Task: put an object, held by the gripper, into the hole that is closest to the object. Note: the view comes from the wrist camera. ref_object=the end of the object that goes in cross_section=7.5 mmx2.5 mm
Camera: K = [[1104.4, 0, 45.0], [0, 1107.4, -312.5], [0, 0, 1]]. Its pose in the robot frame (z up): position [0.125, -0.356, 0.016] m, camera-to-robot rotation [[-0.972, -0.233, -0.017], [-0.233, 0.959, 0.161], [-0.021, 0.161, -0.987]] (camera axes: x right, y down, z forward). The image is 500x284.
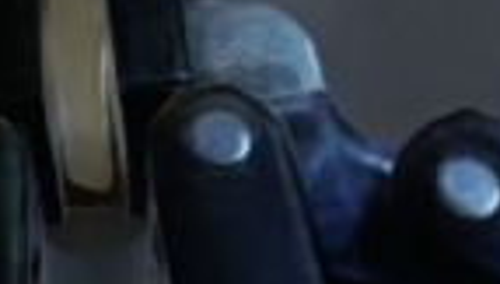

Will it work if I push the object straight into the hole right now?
Not yet. Turn the object 19 deg counterclockwise, as seen from its back end. Then guide it straight in.
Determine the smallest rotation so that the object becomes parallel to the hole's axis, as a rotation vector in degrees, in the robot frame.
[1, 0, -1]
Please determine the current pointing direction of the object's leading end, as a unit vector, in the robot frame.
[-0.27, 0.85, -0.45]
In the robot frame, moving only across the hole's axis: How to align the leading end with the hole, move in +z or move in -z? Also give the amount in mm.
0.0 mm
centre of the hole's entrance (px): [89, 188]
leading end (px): [89, 180]
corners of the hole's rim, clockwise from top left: [54, 172], [122, 170], [124, 205], [54, 207]
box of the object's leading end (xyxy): [65, 167, 113, 194]
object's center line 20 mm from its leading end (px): [82, 104]
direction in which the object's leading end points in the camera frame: [0.07, 0.81, 0.59]
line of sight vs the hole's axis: 30 deg
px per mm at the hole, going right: 6.5
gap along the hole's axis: 2.1 mm
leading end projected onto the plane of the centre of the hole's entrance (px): [89, 188]
